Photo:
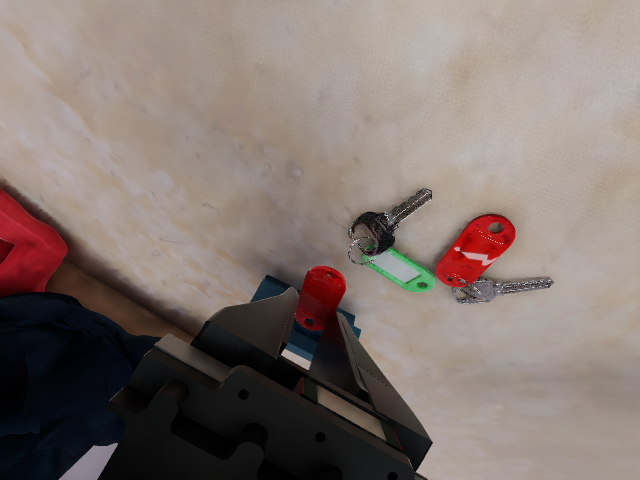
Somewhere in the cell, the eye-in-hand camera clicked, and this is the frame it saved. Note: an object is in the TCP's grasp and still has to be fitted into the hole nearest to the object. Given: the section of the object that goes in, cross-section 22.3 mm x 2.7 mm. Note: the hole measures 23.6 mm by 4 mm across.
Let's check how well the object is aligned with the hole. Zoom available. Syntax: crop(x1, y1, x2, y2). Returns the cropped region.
crop(240, 250, 360, 370)
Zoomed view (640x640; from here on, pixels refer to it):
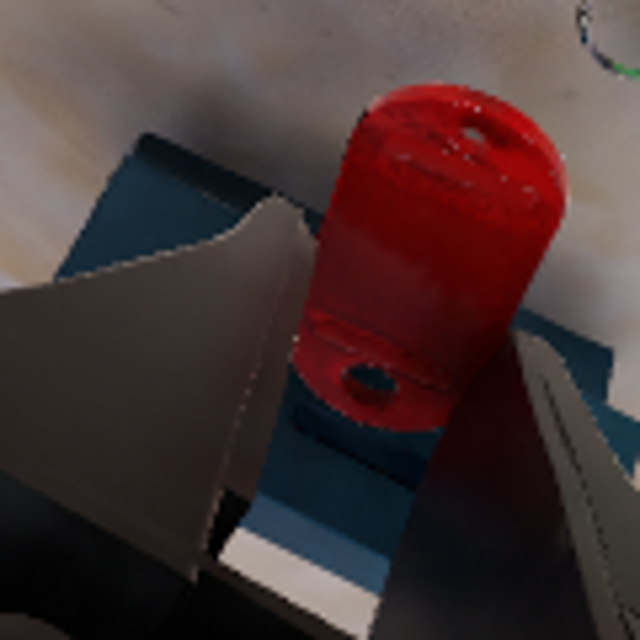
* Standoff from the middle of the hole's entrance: 9.4 mm
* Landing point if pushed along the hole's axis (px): (336, 431)
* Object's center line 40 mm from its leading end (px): (460, 168)
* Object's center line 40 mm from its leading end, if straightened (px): (477, 304)
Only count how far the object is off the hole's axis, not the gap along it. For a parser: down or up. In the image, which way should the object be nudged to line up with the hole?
down
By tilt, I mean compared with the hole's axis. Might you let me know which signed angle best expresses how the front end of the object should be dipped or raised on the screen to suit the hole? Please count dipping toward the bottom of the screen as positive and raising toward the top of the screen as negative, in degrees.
-20.8°
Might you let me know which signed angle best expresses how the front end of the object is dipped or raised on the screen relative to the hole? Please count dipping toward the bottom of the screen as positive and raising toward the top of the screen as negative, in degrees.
+20.8°
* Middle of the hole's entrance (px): (382, 456)
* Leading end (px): (358, 412)
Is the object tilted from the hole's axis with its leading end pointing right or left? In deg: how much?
Right, 0.8°
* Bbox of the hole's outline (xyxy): [286, 394, 477, 517]
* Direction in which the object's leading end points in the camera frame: [-0.27, 0.77, 0.58]
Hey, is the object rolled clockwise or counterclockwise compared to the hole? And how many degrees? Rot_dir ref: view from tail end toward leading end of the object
Clockwise, 0.3°
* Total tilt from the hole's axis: 20.8°
